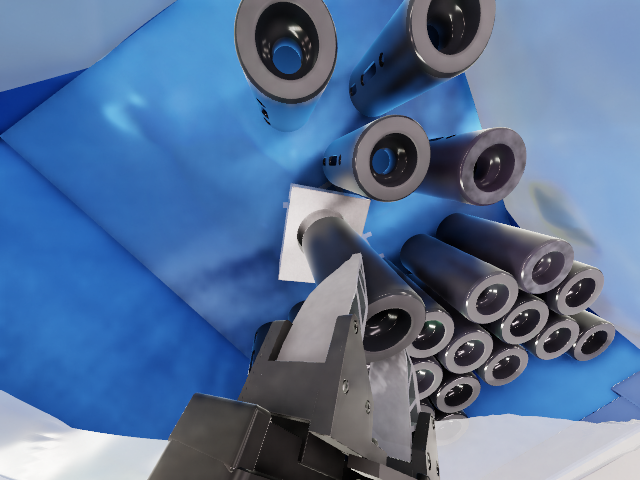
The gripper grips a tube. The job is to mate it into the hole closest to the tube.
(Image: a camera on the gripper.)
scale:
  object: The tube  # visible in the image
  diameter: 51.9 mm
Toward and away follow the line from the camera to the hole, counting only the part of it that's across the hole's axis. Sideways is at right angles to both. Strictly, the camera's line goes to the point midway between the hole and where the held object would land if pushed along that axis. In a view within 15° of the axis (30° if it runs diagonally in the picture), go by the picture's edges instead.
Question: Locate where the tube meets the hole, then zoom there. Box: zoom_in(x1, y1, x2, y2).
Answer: zoom_in(220, 160, 420, 360)
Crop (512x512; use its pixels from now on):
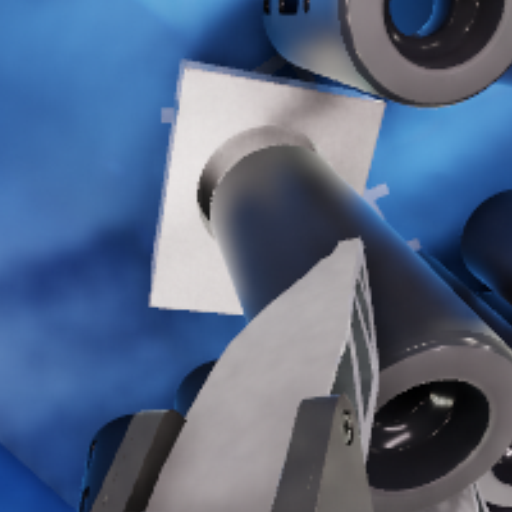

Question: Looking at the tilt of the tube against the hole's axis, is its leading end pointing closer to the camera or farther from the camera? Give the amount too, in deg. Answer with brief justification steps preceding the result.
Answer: Leading end at [276, 207]
50 mm back along its center line: [321, 279]
If it were straight, that would be at [308, 261]
The difference has a component of 22.8 px farther from the camera
At about 2.92 px/mm, that's 22.8 / 2.92 = 7.8 mm
Its back end leans asin(7.8 / 50) = 9° that way, so its leading end points closer to the camera
So: Closer, 9°

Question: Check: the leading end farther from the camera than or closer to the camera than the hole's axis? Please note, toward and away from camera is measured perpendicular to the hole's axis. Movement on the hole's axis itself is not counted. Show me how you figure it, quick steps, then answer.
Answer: Leading end at [276, 207], hole at [267, 195]
Gap along the axis ≈ 7.6 mm
Pushed straight in, it lands at [272, 201]
Its miss has a component of 7.8 px farther from the camera
Scale that way ≈ 2.37 px/mm
Offset = 7.8 / 2.37 = 3.3 mm
So: Farther

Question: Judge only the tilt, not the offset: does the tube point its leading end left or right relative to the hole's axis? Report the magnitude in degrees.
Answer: Left, 1°
